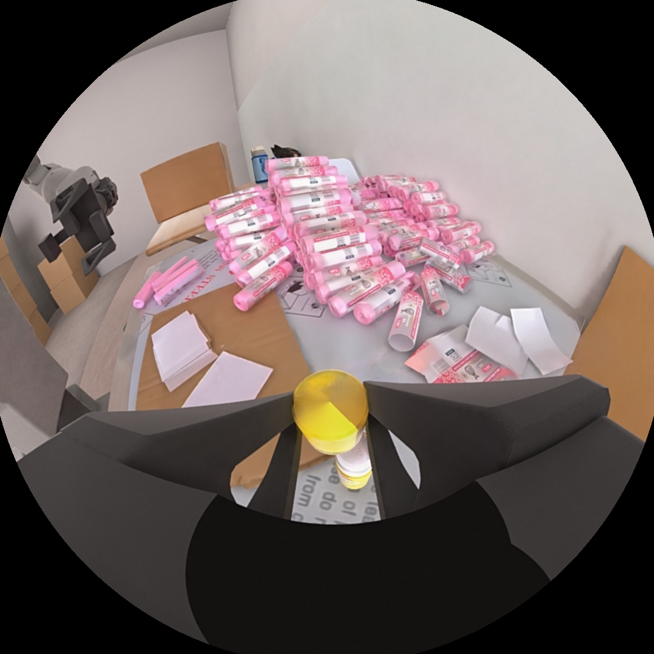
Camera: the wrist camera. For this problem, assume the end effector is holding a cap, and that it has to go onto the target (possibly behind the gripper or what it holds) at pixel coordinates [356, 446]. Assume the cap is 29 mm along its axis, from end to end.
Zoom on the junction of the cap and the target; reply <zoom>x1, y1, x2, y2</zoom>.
<zoom>300, 350, 420, 470</zoom>
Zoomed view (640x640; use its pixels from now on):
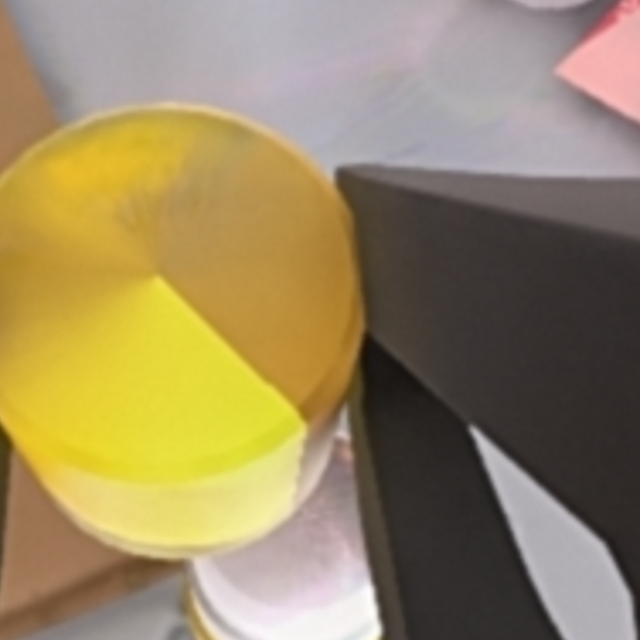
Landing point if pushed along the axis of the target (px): (191, 464)
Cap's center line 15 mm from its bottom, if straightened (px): (164, 332)
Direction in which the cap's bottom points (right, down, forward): [0.07, 0.65, 0.76]
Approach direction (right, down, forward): [0.10, 0.71, 0.70]

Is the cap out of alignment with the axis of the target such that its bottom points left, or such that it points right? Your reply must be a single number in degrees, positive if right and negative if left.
-1

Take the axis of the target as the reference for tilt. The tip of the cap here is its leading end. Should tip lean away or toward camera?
toward

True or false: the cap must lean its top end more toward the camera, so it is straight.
False
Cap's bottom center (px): (179, 406)
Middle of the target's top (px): (298, 512)

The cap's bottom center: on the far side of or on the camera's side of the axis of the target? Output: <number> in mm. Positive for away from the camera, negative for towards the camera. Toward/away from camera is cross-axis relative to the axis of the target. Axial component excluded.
5.8

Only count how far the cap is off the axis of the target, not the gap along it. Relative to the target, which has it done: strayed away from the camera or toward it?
away
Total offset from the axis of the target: 11.0 mm
